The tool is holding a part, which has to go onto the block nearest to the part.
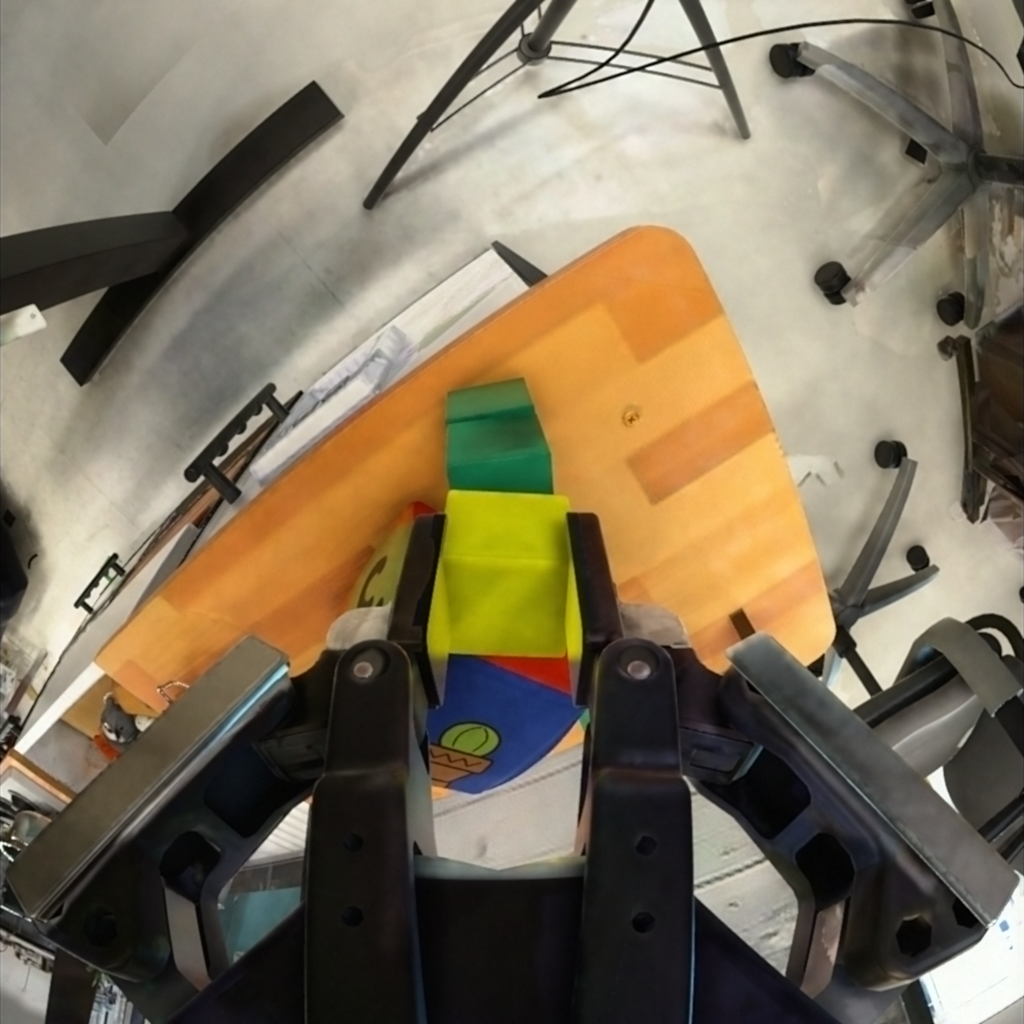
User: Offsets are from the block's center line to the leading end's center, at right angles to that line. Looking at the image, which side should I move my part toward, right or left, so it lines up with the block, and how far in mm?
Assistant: Right, 1 mm

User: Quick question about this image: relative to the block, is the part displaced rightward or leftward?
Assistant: It's displaced leftward.

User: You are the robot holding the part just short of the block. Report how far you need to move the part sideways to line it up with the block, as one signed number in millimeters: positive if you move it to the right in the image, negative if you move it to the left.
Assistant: +1 mm

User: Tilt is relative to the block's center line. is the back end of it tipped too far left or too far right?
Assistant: left

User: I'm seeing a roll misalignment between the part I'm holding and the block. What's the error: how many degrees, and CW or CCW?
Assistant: 8° CW

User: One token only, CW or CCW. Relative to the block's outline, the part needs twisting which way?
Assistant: CCW
